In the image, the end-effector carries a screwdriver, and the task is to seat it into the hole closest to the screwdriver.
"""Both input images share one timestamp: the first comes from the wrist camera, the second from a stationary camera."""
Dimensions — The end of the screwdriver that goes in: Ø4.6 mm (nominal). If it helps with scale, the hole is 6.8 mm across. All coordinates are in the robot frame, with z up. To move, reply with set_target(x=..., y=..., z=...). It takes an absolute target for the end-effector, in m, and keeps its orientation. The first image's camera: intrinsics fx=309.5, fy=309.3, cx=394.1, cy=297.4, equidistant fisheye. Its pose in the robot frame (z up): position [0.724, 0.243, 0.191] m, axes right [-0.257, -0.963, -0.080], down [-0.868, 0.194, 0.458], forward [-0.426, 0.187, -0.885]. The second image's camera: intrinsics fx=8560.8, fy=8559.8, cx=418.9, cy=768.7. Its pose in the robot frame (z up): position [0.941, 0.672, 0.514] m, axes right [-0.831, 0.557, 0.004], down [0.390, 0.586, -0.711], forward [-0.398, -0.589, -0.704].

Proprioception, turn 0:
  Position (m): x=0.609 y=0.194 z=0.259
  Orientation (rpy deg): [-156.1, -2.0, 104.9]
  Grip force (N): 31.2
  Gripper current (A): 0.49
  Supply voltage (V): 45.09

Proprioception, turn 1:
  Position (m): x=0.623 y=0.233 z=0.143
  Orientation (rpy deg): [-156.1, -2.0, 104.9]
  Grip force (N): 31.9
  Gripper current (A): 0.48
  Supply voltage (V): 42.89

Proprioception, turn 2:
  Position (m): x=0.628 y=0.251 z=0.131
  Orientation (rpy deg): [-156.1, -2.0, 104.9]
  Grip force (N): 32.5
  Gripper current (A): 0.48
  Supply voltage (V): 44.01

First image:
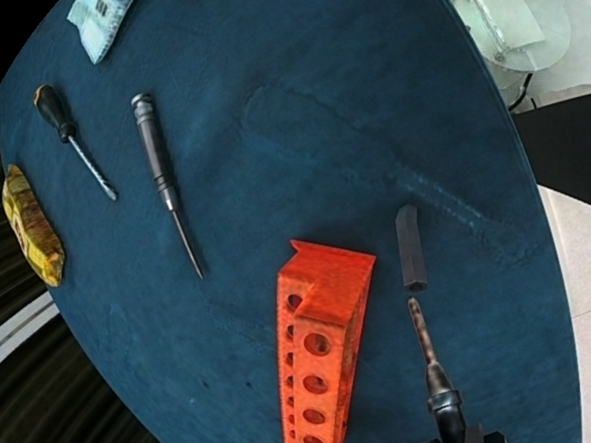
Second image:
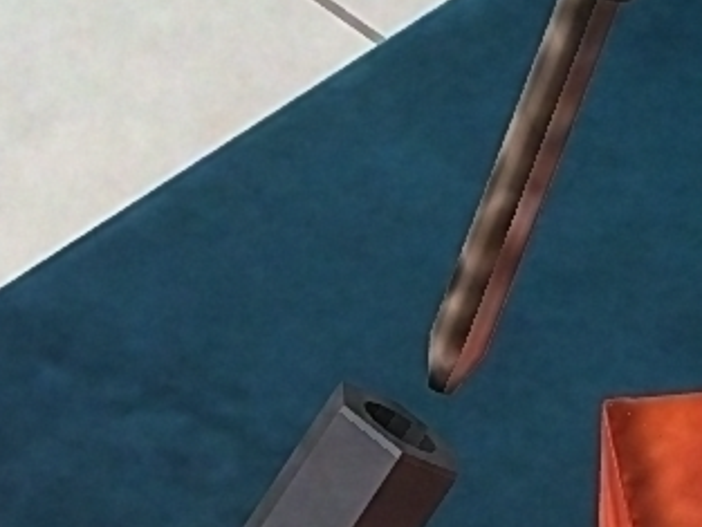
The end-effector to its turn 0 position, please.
set_target(x=0.609, y=0.194, z=0.259)
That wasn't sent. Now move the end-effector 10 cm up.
set_target(x=0.628, y=0.251, z=0.231)
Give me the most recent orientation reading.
[-156.1, -2.0, 104.9]
